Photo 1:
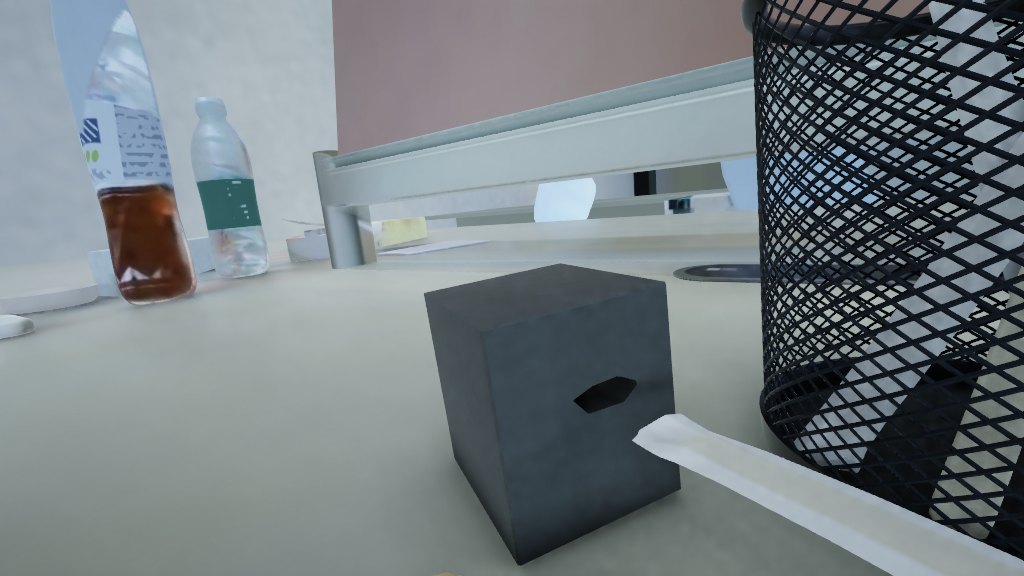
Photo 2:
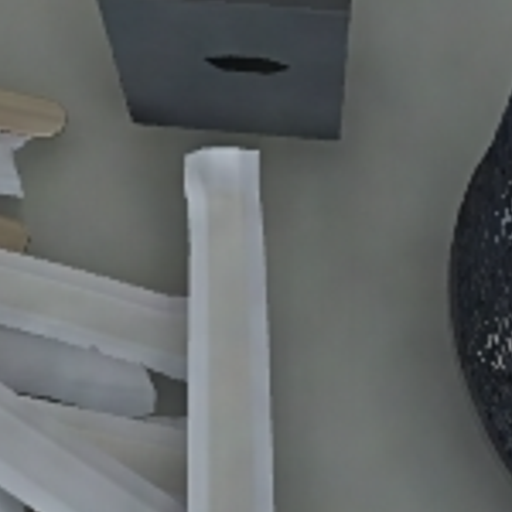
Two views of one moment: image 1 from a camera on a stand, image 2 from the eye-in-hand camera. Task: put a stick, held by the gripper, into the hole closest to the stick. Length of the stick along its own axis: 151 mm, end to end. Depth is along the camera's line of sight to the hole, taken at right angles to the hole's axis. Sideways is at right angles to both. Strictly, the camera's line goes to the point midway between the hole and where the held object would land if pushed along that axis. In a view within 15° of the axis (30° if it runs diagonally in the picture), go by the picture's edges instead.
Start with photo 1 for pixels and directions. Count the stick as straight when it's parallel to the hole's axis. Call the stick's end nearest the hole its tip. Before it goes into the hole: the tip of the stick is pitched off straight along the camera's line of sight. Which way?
Toward the lens
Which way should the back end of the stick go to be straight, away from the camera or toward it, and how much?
Toward the camera, 7 degrees.
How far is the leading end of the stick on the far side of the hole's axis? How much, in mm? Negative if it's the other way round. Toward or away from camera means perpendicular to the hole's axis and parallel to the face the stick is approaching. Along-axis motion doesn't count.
-1.6
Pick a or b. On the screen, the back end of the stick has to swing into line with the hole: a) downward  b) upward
a
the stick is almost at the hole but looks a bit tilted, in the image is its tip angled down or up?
its tip is angled down.
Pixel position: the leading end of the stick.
(653, 427)
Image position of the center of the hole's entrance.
(606, 393)
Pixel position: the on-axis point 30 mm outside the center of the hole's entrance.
(757, 483)
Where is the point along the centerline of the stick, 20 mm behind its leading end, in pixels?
(798, 495)
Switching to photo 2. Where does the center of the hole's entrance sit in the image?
(245, 64)
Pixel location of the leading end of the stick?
(222, 149)
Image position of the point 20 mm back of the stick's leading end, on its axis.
(224, 292)
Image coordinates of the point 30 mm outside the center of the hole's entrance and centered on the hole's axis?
(218, 262)
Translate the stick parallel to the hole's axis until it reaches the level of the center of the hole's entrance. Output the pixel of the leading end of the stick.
(235, 61)
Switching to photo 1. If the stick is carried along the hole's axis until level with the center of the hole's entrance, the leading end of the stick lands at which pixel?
(598, 393)
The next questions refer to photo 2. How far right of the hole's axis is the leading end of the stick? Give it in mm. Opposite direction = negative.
-1.7
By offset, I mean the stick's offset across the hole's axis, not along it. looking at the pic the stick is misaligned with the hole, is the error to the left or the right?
to the left
